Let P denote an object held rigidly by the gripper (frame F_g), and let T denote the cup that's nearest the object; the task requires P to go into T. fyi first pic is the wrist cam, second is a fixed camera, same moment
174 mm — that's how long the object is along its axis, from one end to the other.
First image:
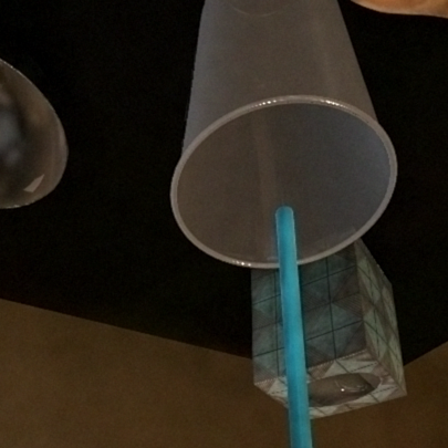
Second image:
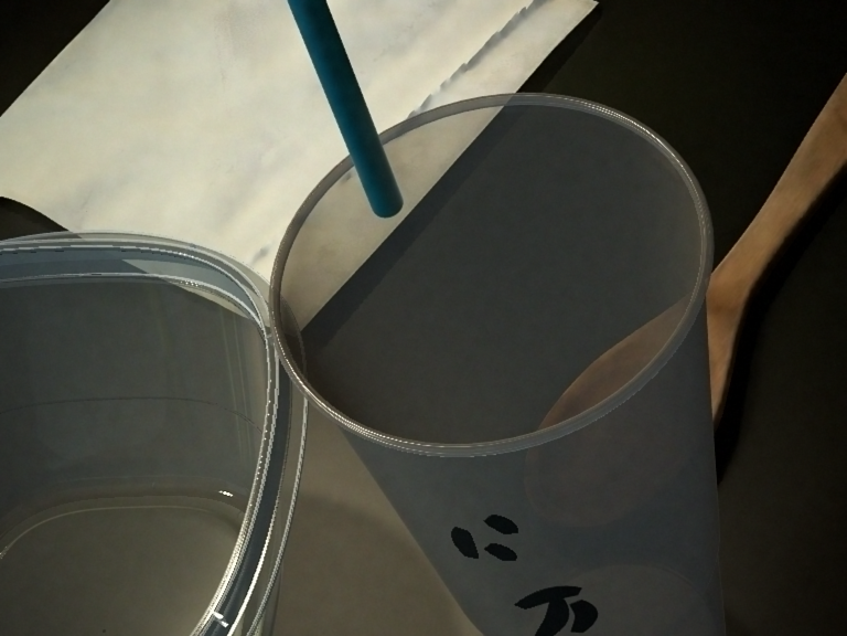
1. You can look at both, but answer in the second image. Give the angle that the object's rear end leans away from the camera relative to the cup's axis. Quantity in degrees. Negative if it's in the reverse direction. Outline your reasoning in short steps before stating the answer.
Leading end at (389, 207)
50 mm back along its center line: (323, 42)
If it were straight, that would be at (325, 41)
The difference has a component of 0.5 px toward the camera
At about 3.6 px/mm, that's 0.5 / 3.6 = 0.1 mm
Its rear end leans asin(0.1 / 50) = 0° that way
Answer: 0
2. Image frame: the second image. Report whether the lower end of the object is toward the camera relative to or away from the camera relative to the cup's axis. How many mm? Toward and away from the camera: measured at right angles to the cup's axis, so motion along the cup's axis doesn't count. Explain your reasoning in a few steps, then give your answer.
The second image: leading end at (389, 207), cup at (485, 261)
The first image: leading end at (284, 211), cup at (281, 199)
Let g be the gap along the axis, d the offset away from the second image's camera, and s the offset to the right in the second image
s ≈ -15.3 mm
In the second image it looks 17.1 mm out along the axis: 0.65 g + 0.76 d + 0.02 s = 17.1
In the first image it looks 4.6 mm out along the axis: 0.73 g - 0.16 d + 0.67 s = 4.6
Solving: g = 21.4 mm, d = 4.6 mm
Answer: Away, 4.6 mm
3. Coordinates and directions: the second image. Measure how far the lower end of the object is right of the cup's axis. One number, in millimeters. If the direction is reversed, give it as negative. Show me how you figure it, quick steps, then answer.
Leading end at (389, 207), cup at (485, 261)
Gap along the axis ≈ 21.4 mm
Pushed straight in, it lands at (413, 270)
Its miss has a component of 71.1 px left
Scale that way ≈ 4.66 px/mm
Offset = 71.1 / 4.66 = 15.3 mm
Answer: -15.3
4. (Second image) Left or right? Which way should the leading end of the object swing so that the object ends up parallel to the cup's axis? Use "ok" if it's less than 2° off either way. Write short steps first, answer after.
Leading end at (389, 207)
50 mm back along its center line: (323, 42)
If it were straight, that would be at (325, 41)
The difference has a component of 2.2 px left
At about 5.24 px/mm, that's 2.2 / 5.24 = 0.4 mm
Its rear end leans asin(0.4 / 50) = 0° that way
Answer: ok
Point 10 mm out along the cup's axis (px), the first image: (282, 217)
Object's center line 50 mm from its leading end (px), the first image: (292, 317)
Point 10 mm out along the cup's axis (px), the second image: (475, 232)
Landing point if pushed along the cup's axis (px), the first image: (281, 170)
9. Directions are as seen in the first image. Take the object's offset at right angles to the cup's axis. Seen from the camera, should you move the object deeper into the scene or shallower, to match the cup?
Deeper
